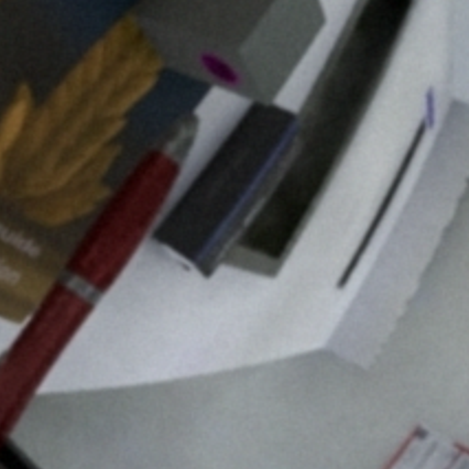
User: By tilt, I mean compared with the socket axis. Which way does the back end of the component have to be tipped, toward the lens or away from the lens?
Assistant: Away from the lens
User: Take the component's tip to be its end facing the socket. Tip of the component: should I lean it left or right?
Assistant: Right.
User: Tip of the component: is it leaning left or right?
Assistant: Left.
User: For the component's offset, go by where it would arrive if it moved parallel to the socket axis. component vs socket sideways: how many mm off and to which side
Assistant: 2.2 mm, right
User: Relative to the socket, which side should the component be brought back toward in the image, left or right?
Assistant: Left
